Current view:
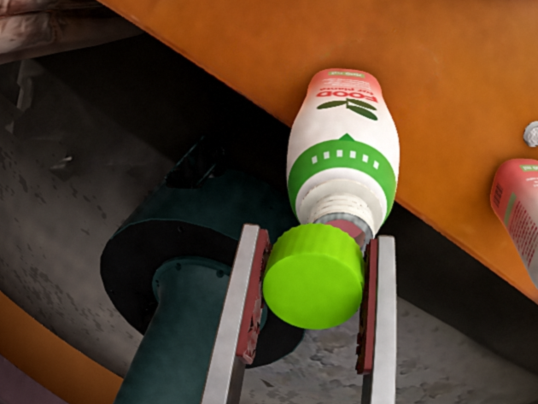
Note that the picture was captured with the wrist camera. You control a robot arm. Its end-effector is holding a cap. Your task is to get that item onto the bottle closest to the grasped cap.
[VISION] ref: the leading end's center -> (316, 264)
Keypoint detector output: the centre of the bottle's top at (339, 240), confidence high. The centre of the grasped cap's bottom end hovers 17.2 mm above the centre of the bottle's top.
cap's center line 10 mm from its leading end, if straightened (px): (314, 285)
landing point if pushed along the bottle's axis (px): (320, 233)
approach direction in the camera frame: [0.12, -0.44, 0.89]
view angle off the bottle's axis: 38°
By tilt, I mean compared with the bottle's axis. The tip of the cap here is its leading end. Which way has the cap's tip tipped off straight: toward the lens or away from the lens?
Away from the lens, by 8°.
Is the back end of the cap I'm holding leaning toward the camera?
Yes.
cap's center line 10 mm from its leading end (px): (313, 282)
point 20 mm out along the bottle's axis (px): (338, 277)
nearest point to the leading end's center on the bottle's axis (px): (338, 271)
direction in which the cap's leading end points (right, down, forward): [0.13, -0.32, 0.94]
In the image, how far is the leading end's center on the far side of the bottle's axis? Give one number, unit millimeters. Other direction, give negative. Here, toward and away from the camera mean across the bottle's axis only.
-2.4
